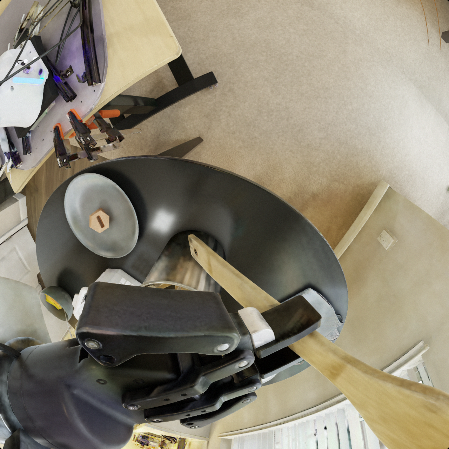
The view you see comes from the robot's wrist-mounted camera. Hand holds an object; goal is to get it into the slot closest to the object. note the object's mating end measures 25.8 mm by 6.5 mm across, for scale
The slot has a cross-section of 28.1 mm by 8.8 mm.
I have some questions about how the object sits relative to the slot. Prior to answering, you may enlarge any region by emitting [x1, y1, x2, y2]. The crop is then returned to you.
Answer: [60, 120, 300, 360]
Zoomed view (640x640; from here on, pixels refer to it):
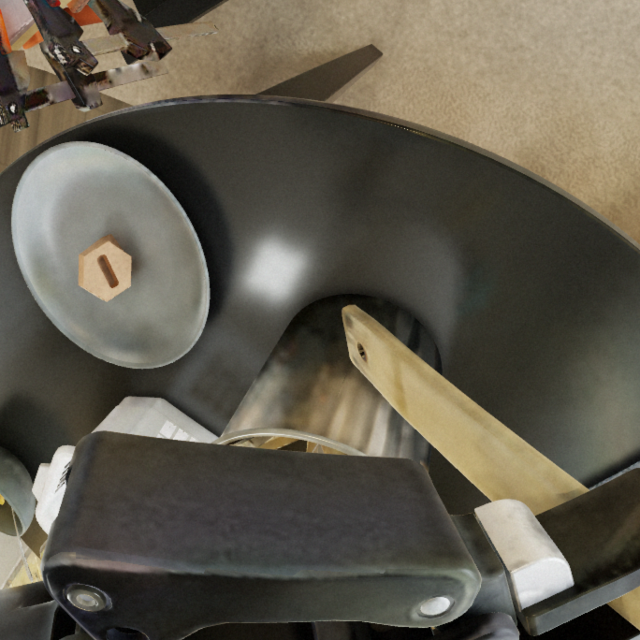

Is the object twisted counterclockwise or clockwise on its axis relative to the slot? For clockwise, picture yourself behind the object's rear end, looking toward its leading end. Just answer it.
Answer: Clockwise

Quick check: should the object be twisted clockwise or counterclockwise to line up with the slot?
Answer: counterclockwise

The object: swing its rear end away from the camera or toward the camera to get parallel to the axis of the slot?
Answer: Away

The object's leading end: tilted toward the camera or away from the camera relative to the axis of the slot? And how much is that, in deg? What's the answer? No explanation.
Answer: Away, 17 degrees

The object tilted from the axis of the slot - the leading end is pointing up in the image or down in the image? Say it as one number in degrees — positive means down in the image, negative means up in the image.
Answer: -16
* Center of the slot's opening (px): (107, 271)
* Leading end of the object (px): (350, 331)
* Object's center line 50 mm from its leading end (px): (408, 388)
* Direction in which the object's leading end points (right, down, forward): [-0.49, -0.29, 0.82]
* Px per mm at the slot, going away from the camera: 1.2
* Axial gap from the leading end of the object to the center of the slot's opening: 282.4 mm
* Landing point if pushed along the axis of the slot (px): (107, 270)
